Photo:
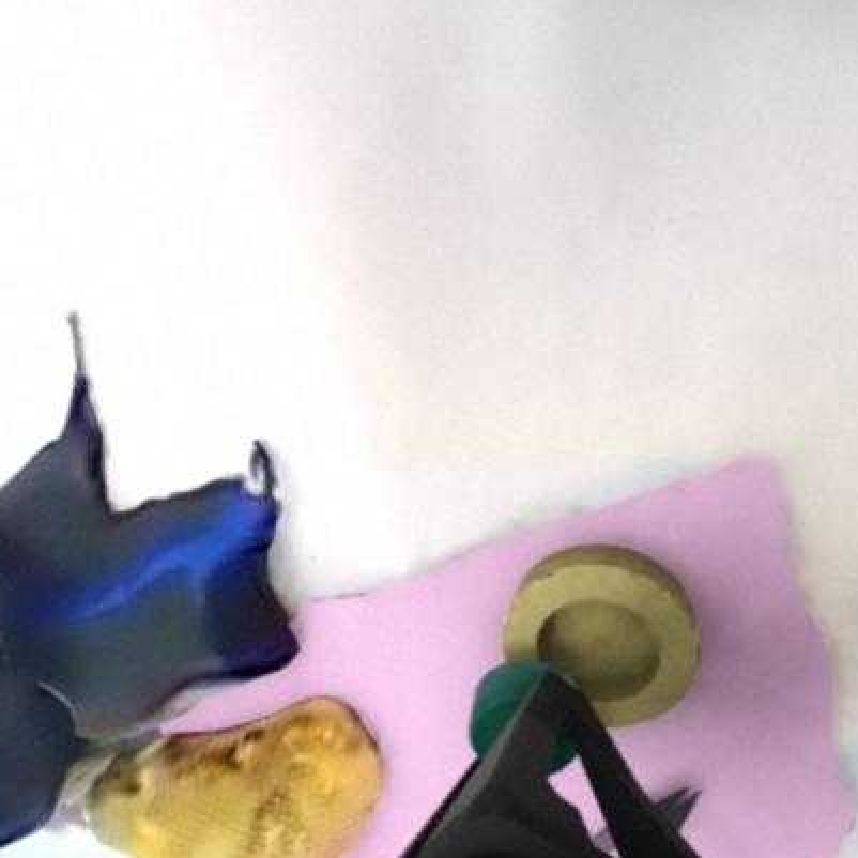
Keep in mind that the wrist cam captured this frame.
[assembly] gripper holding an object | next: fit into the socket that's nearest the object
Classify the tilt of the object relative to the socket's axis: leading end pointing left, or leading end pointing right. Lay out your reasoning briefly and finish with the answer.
Leading end at x=527, y=703
10 mm back along its center line: x=526, y=727
If it were straight, that would be at x=521, y=727
The difference has a component of 4.8 px right
At about 3.37 px/mm, that's 4.8 / 3.37 = 1.4 mm
Its tail end leans asin(1.4 / 10) = 8° that way, so its leading end points left
So: Left

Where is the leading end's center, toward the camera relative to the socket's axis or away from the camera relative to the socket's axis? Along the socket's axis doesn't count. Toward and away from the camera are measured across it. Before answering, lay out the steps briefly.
Leading end at x=527, y=703, socket at x=597, y=652
Gap along the axis ≈ 4.7 mm
Pushed straight in, it lands at x=530, y=693
Its miss has a component of 53.9 px away from the camera
Scale that way ≈ 2.55 px/mm
Offset = 53.9 / 2.55 = 21.1 mm
So: Away

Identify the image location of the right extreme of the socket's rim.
x=660, y=666

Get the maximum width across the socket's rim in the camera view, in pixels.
127 px

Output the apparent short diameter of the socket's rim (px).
102 px

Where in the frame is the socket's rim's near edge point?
x=608, y=600

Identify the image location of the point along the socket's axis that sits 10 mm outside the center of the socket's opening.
x=595, y=674

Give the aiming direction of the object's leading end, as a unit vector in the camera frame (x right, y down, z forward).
[0.03, -0.41, 0.91]
